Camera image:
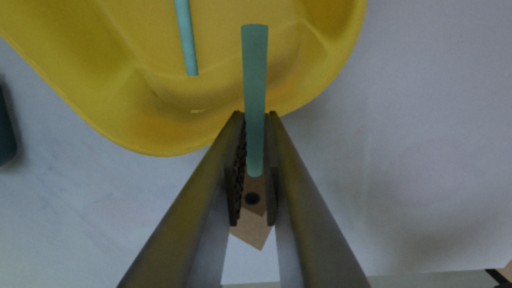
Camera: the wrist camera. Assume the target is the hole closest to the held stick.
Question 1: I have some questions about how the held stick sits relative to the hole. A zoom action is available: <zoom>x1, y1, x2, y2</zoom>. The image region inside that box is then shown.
<zoom>180, 100, 330, 250</zoom>
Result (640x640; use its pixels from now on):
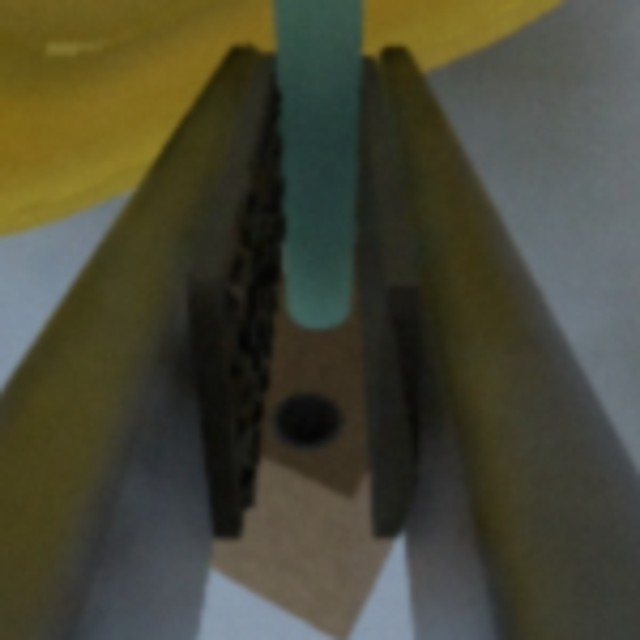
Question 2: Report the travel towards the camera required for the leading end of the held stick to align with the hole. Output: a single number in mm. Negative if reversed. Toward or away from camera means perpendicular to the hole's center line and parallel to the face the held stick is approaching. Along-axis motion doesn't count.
-9.2
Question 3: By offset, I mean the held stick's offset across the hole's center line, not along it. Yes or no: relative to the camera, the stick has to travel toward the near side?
No
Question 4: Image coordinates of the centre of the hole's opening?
[307, 420]
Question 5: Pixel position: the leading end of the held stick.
[319, 309]
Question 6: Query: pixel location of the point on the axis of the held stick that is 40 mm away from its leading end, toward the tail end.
[318, 37]
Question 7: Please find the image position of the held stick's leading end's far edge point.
[318, 289]
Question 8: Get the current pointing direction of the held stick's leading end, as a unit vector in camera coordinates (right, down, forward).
[0.00, 0.87, 0.49]
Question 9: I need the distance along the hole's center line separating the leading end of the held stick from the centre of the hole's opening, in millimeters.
31.6 mm
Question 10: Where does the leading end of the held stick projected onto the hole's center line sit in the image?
[308, 272]
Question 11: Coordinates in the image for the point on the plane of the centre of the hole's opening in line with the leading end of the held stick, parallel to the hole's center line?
[316, 462]
